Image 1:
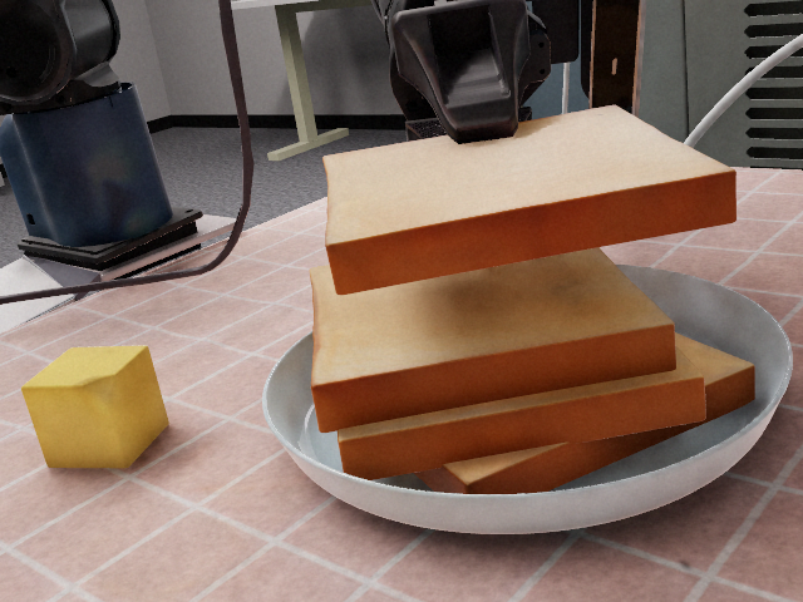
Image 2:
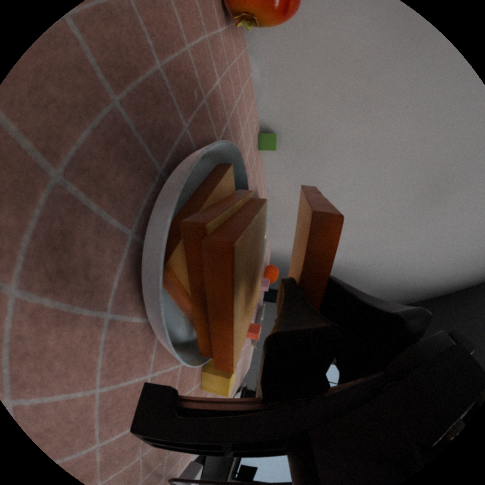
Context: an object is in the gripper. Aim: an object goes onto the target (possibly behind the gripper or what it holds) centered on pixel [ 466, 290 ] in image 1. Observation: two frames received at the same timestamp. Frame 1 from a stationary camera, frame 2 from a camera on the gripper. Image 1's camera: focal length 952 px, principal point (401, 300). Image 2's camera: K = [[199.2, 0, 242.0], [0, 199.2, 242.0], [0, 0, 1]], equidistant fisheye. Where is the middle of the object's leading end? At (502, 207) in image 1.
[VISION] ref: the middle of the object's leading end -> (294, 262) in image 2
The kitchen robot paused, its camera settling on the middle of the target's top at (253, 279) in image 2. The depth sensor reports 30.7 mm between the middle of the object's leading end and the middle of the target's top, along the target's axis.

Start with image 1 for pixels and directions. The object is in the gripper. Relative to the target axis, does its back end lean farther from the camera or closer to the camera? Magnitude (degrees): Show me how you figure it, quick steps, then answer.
If it were straight, the object would be seen about 74° from end-on
It's seen about 73° from end-on
Its back end leans 74 - 73 = 1° closer to the camera, so its leading end points farther from the camera
So: 1° closer
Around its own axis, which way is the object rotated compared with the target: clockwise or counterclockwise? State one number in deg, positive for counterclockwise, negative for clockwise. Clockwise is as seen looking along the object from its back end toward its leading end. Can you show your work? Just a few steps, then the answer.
Across its leading end, its midline runs from (332, 237) to (669, 176)
Matched to the target, that would run from (332, 238) to (669, 176)
So it's rolled about 1° clockwise
So: -1
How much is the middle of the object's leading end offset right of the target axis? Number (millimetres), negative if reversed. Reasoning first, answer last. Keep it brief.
Leading end at (502, 207), target at (466, 290)
Gap along the axis ≈ 30.7 mm
Pushed straight on, it lands at (511, 293)
Its miss has a component of 44.5 px right
Scale that way ≈ 2.92 px/mm
Offset = 44.5 / 2.92 = 15.2 mm
So: 15.2
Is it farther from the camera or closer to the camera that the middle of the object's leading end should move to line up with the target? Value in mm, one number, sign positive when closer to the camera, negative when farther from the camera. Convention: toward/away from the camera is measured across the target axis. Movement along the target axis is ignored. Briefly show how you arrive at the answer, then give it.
Image 1: leading end at (502, 207), target at (466, 290)
Image 2: leading end at (294, 262), target at (253, 279)
Let g be the gap along the axis, d the offset away from image 1's camera, and s the offset to the right in image 1
s ≈ 15.3 mm
In image 1 it looks 25.7 mm out along the axis: 0.93 g + 0.35 d - 0.01 s = 25.7
In image 2 it looks 30.5 mm out along the axis: 0.99 g - 0.12 d - 0.06 s = 30.5
Solving: g = 30.8 mm, d = -7.9 mm
So: -7.9
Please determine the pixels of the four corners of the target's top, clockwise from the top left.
(308, 266), (577, 221), (680, 323), (310, 387)
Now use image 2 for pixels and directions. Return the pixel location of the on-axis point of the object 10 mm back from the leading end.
(306, 264)
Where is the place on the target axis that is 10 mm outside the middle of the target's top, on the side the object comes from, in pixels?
(265, 280)
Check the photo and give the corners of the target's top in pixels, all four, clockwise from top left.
(267, 197), (260, 291), (234, 374), (234, 245)
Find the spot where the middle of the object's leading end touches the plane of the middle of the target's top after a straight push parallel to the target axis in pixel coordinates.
(256, 258)
